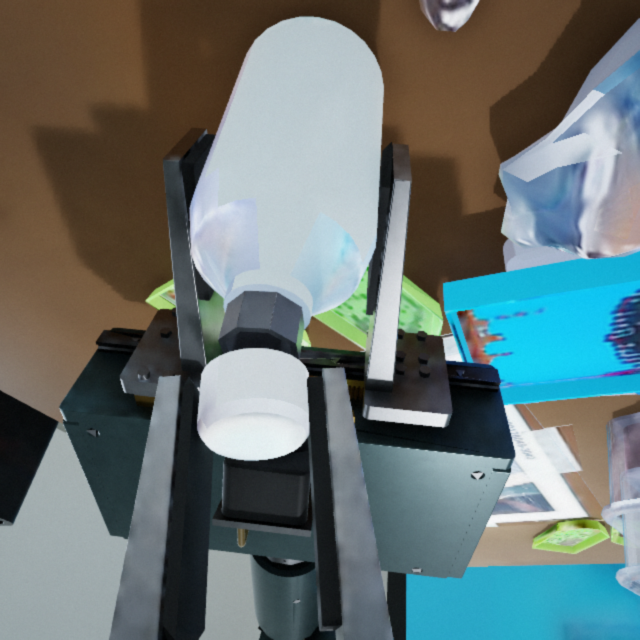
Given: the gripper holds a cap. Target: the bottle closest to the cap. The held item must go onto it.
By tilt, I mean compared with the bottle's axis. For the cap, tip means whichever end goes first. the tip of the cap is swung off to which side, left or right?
left
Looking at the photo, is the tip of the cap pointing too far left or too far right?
It's pointing too far left.
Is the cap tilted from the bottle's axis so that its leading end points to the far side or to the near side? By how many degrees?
far side, 6°
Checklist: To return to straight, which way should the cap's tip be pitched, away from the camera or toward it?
The tip should be pitched 6° toward the camera.
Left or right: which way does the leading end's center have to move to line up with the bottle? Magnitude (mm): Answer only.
left, 1 mm
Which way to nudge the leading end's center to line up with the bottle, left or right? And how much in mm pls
left, 1 mm
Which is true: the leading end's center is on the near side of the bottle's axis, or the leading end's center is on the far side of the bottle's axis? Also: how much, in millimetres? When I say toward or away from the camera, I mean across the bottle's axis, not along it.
far side, 3 mm
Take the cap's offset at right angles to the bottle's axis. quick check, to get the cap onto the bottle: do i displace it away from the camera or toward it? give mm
toward the camera, 3 mm
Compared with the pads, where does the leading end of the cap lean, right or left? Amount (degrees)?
0°
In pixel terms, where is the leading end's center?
(255,380)
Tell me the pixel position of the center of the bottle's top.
(259,350)
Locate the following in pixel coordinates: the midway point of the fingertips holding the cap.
(257,402)
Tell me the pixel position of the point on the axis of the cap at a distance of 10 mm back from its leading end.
(255,424)
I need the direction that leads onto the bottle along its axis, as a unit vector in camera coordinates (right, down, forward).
[0.10, -0.80, 0.59]
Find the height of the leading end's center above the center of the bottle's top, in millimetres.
5 mm
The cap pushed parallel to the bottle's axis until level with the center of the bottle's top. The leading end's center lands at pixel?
(260,359)
